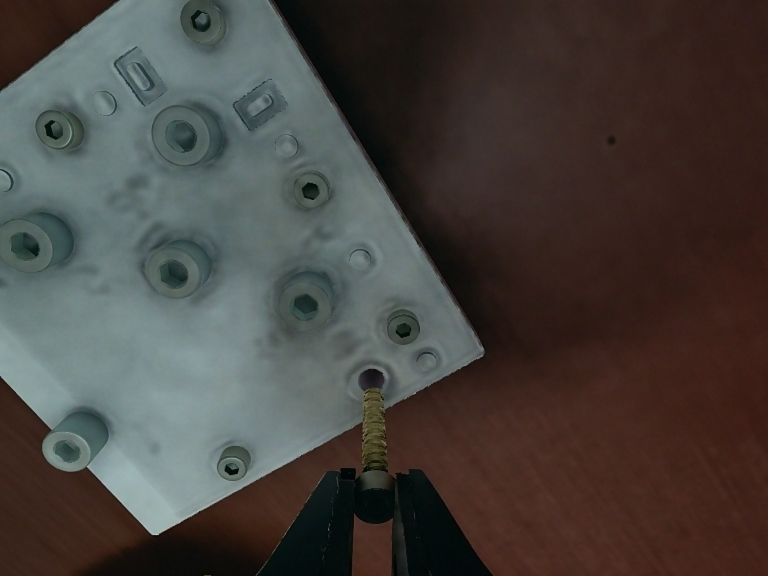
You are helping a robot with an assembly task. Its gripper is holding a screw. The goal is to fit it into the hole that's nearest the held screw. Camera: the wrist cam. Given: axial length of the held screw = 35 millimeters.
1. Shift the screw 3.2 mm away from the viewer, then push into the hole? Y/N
No. Swing the screw's tail end 4° toward the viewer, pivoting on its leading end. Then make that move, and push it straight in.

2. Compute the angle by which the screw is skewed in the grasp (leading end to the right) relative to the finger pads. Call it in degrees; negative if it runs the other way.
-2

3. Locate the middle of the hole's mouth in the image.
(371, 380)

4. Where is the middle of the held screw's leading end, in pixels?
(373, 393)

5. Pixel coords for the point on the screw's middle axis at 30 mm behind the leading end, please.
(375, 487)

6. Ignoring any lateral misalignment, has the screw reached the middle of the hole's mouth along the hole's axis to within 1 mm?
no

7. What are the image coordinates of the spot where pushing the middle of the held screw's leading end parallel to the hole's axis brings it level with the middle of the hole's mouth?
(373, 369)
